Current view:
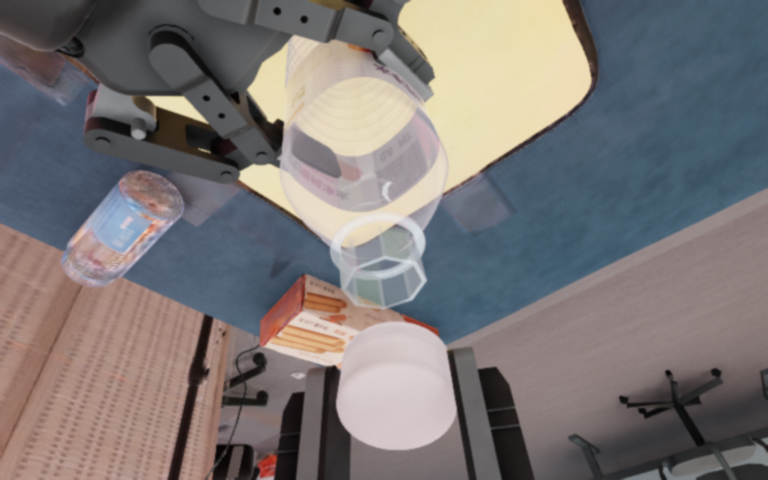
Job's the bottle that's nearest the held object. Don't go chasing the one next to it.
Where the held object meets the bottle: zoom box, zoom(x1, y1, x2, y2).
zoom(260, 170, 570, 480)
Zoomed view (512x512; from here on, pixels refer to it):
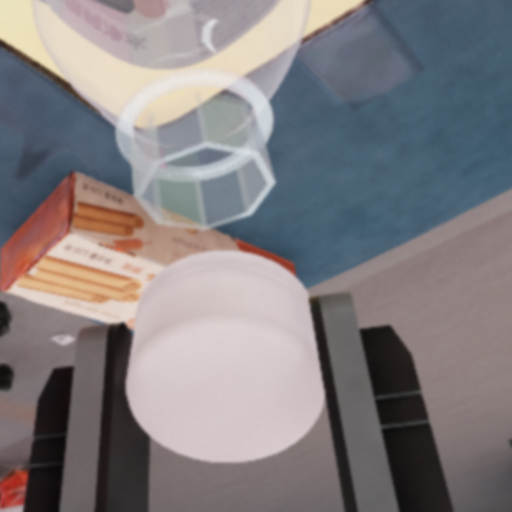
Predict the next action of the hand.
Tilt the held object's back end 6.4 deg to the right and 20.2 deg away from the viewer, pivoting on its leading end. Shift the held object 12.1 mm toward the viewer. Then guide it straight on.
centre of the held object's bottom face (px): (225, 322)
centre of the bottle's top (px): (205, 189)
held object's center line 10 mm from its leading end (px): (225, 364)
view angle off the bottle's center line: 52.2 deg
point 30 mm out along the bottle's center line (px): (229, 339)
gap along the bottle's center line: 20.7 mm
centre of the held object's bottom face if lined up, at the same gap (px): (221, 287)
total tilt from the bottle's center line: 21.2 deg
